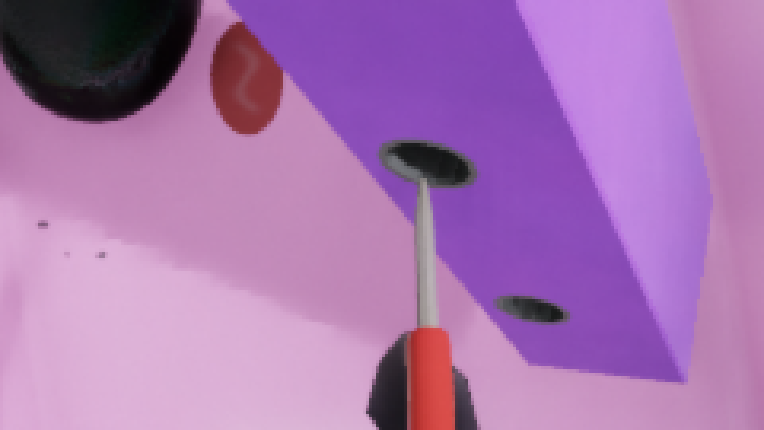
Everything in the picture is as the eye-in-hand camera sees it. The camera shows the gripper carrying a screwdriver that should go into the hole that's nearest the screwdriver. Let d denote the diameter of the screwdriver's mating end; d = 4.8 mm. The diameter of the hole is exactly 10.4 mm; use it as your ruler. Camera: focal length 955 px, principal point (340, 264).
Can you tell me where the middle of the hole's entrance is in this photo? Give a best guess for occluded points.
(427, 164)
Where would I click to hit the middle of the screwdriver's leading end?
(422, 181)
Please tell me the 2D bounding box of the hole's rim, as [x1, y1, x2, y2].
[385, 143, 469, 185]
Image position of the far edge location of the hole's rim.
(422, 182)
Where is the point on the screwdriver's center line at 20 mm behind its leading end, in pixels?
(427, 321)
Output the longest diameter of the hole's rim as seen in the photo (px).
86
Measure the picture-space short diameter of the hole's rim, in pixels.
38
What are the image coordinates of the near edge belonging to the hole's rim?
(432, 145)
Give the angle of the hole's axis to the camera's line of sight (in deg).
64.3
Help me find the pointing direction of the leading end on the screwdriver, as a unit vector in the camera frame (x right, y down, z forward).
[0.02, -0.82, 0.57]
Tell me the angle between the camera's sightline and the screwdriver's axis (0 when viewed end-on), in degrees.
50.2
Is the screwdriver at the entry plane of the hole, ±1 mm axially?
yes
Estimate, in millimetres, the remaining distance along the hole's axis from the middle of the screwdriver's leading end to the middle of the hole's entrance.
0.8 mm
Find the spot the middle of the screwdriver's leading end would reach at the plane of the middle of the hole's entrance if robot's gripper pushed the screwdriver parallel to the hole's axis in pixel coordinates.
(423, 175)
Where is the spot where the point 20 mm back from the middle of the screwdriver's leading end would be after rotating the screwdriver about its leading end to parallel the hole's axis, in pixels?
(383, 334)
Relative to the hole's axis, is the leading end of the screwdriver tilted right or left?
left
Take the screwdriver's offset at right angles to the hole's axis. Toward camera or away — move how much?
3.2 mm toward the camera.
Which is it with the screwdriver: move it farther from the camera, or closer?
Move it closer to the camera, 3.2 mm.
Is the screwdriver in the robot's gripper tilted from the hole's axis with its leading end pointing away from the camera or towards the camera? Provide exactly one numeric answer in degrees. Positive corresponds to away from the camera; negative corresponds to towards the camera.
16.2
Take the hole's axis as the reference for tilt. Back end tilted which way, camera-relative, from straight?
Toward the camera.
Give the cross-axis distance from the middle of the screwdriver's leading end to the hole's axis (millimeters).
3.2
